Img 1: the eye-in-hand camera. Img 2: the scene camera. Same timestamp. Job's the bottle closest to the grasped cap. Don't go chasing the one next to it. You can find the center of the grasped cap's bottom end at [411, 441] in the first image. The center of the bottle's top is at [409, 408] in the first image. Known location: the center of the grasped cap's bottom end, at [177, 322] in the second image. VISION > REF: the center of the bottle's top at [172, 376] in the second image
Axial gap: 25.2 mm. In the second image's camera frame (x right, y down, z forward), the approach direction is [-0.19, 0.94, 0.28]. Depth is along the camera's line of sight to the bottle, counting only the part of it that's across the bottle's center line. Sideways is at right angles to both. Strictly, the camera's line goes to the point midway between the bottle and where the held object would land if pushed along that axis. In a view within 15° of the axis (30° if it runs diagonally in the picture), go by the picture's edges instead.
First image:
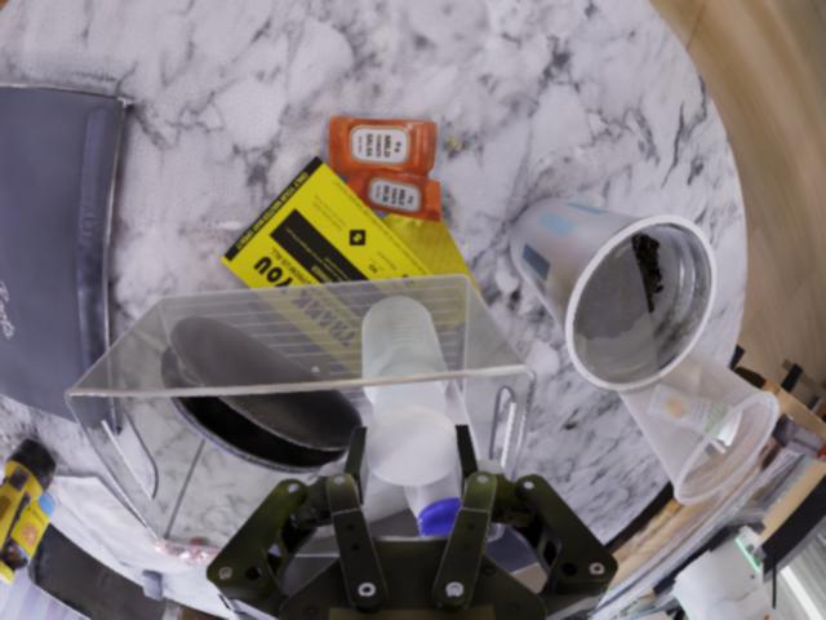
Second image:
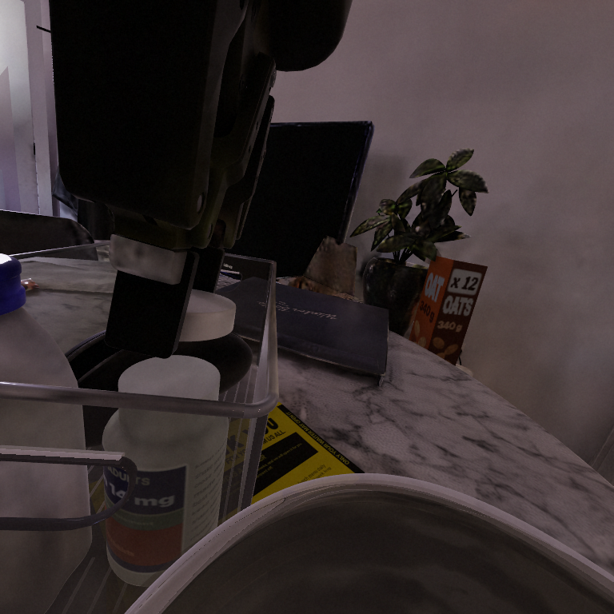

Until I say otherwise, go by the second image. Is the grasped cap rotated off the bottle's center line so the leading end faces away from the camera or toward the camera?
Toward
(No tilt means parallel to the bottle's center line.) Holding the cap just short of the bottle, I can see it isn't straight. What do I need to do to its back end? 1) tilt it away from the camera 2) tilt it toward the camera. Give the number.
2
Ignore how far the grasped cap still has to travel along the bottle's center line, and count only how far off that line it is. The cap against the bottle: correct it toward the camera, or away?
toward the camera
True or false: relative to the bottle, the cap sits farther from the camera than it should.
True
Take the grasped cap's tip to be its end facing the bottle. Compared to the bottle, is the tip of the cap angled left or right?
Left.
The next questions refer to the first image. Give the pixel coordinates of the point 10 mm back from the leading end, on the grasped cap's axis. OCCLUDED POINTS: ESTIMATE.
[411, 455]
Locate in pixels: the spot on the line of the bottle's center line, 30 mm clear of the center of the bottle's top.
[416, 447]
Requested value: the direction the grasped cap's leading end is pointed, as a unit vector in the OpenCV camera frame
[-0.02, -0.42, 0.91]
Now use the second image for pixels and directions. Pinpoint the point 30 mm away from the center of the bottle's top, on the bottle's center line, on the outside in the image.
[176, 313]
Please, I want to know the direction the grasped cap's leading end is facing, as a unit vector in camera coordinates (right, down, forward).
[-0.19, 0.96, 0.19]
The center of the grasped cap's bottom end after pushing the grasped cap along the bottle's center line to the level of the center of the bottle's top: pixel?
[173, 374]
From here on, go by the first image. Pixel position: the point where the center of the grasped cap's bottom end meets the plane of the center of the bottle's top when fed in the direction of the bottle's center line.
[406, 409]
